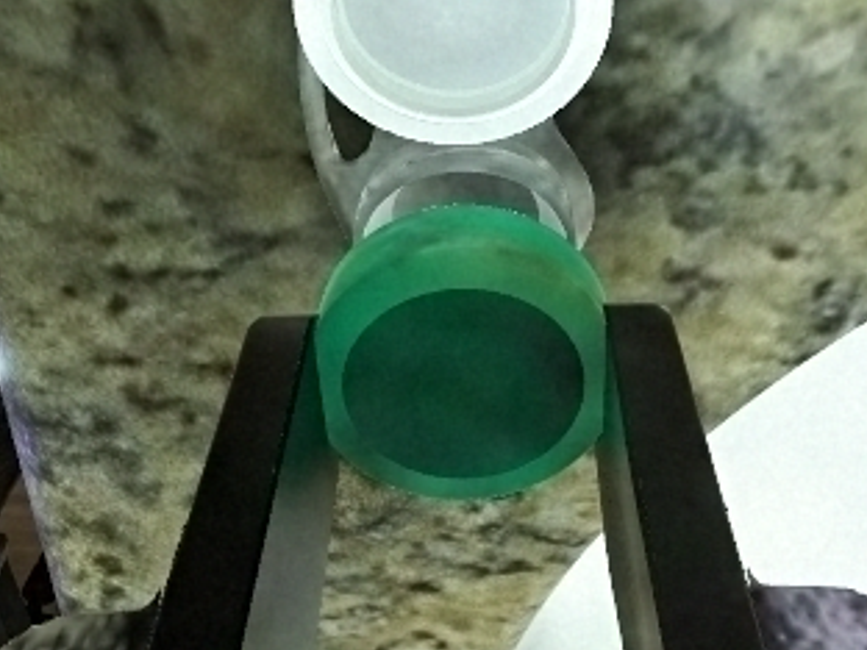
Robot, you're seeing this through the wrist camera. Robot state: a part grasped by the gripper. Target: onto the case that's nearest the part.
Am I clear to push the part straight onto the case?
Not yet. Tilt the part's tail end 8° away from the camera, pivoting on its leading end. Then push it straight on.
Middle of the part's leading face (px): (464, 327)
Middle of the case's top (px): (464, 254)
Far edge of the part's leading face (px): (461, 437)
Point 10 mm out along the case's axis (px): (463, 318)
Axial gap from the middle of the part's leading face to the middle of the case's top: 11.5 mm
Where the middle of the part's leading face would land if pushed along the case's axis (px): (465, 253)
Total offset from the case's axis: 0.2 mm
